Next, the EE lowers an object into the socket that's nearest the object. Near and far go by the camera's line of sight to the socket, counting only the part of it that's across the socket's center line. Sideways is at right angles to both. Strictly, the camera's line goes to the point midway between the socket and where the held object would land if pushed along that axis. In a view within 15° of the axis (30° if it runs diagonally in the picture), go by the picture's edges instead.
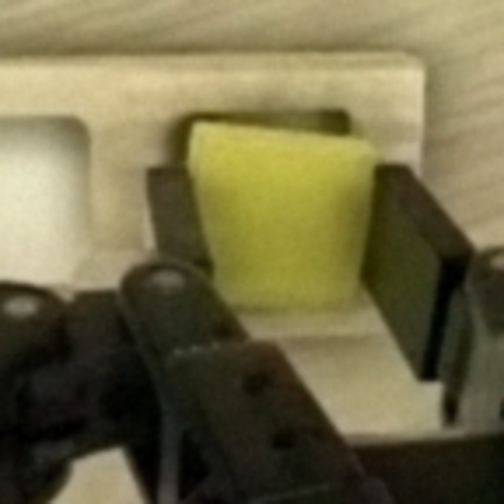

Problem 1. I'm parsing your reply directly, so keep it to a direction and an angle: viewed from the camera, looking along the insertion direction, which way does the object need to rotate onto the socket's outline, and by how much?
counterclockwise 8°

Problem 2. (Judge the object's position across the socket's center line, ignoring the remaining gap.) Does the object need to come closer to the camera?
No.

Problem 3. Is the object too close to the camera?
Yes.

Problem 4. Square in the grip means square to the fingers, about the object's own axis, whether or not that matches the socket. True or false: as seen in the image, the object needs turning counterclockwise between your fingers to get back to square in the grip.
True
